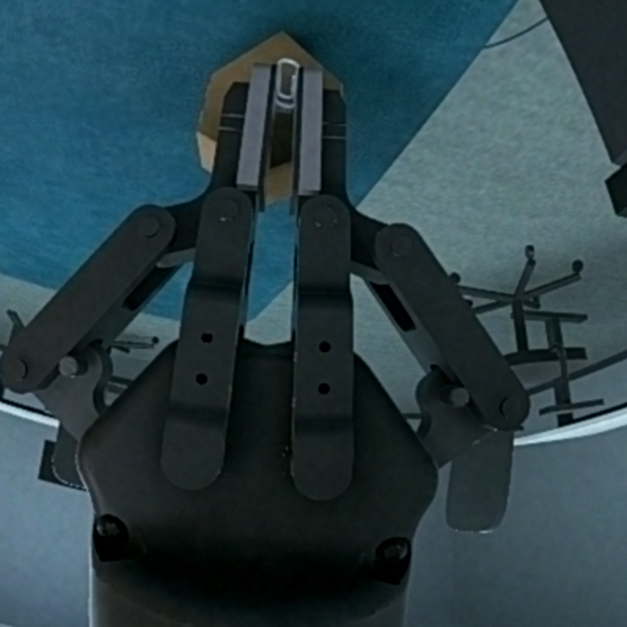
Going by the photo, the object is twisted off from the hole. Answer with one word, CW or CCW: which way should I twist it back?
CCW

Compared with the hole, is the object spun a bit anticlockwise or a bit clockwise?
clockwise

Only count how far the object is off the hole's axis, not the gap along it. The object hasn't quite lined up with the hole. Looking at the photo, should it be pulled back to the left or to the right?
It should be pulled back to the left.

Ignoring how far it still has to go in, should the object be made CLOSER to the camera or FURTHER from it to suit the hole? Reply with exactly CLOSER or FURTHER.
FURTHER

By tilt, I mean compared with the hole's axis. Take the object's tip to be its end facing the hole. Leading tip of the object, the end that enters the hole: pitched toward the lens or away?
Away

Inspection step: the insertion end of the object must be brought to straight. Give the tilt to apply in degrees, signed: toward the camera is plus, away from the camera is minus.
16°

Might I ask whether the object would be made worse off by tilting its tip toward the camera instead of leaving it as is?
No

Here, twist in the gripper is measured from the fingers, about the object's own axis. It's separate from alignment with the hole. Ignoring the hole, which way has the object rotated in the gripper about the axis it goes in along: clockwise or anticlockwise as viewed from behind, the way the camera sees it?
clockwise

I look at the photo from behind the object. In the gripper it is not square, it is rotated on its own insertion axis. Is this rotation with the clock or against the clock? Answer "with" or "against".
with
